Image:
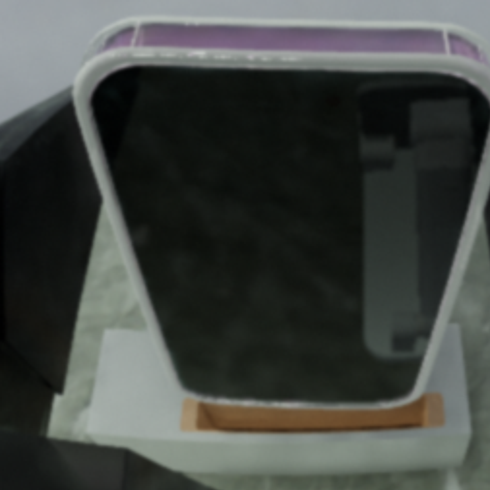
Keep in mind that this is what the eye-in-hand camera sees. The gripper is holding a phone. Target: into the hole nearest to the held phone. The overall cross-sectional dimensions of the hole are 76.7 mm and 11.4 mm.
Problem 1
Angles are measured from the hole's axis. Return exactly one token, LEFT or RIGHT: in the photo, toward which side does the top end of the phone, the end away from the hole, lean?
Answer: RIGHT

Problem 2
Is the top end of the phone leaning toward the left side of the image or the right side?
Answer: Right side

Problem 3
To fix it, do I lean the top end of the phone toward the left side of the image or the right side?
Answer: Left side

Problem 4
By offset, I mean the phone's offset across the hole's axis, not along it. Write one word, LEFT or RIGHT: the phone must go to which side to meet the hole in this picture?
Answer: RIGHT

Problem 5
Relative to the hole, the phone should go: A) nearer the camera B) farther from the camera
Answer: A
